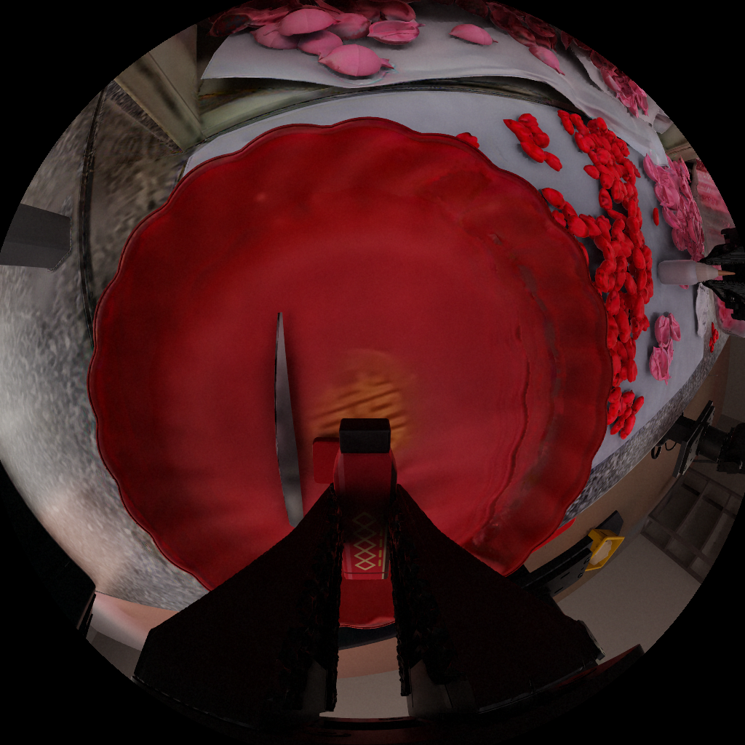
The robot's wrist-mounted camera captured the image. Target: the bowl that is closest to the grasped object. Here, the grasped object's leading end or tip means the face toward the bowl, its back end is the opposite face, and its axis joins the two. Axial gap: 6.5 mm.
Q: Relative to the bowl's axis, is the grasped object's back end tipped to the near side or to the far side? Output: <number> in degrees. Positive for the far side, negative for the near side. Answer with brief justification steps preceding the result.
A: If it were straight, the grasped object would be seen about 41° from end-on
It's seen about 47° from end-on
Its back end leans 47 - 41 = 6° to the far side, so its leading end points to the near side
=> +6
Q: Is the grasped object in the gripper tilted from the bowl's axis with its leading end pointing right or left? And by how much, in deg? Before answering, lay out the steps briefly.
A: Leading end at x=365, y=510
10 mm back along its center line: x=365, y=531
If it were straight, that would be at x=368, y=529
The difference has a component of 3.5 px left
At about 3.09 px/mm, that's 3.5 / 3.09 = 1.1 mm
Its back end leans asin(1.1 / 10) = 6° that way, so its leading end points right
=> 6° right
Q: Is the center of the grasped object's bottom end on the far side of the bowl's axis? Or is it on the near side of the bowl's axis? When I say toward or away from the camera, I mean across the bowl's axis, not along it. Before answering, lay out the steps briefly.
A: Leading end at x=365, y=510, bowl at x=372, y=471
Gap along the axis ≈ 6.5 mm
Pushed straight in, it lands at x=363, y=499
Its miss has a component of 26.3 px to the far side
Scale that way ≈ 2.18 px/mm
Offset = 26.3 / 2.18 = 12.1 mm
=> far side
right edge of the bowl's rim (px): x=607, y=400
